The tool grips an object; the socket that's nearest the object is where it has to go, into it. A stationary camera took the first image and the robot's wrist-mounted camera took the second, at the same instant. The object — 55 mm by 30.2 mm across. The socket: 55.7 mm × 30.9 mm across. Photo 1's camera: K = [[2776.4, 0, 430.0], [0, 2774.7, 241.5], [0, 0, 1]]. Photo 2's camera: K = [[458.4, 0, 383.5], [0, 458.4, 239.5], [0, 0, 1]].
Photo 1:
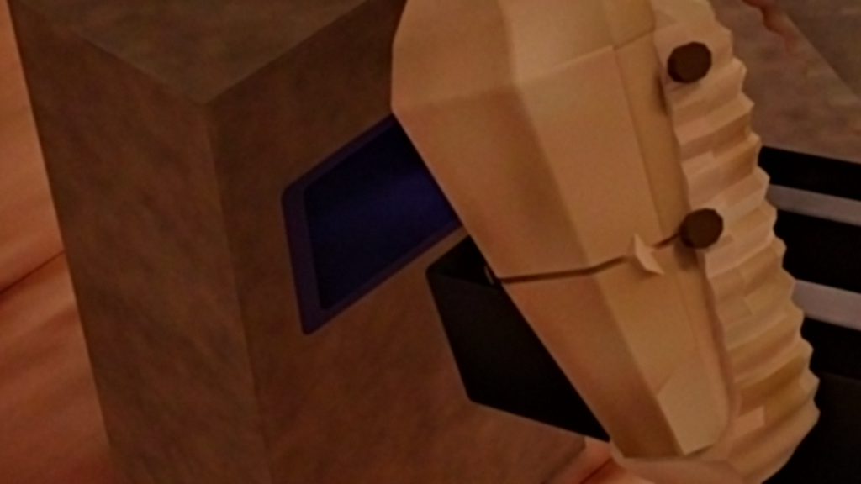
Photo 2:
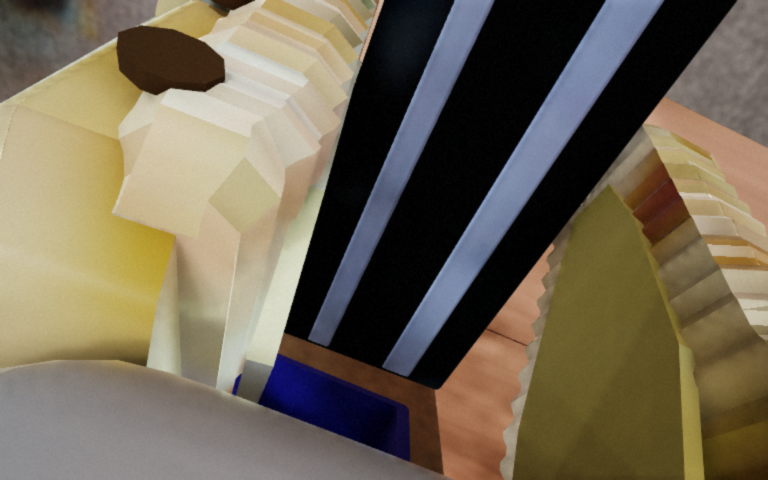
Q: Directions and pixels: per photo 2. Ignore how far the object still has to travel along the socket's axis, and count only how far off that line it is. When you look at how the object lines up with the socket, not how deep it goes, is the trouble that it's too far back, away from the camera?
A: Yes

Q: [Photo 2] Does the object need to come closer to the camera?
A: Yes.

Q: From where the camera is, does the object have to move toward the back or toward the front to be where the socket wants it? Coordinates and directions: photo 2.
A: front

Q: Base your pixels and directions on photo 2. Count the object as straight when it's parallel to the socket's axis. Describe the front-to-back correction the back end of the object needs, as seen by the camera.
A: Leaning away from the camera

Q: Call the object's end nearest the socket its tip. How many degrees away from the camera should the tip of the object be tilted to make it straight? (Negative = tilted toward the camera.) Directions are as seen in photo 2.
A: -15.8°
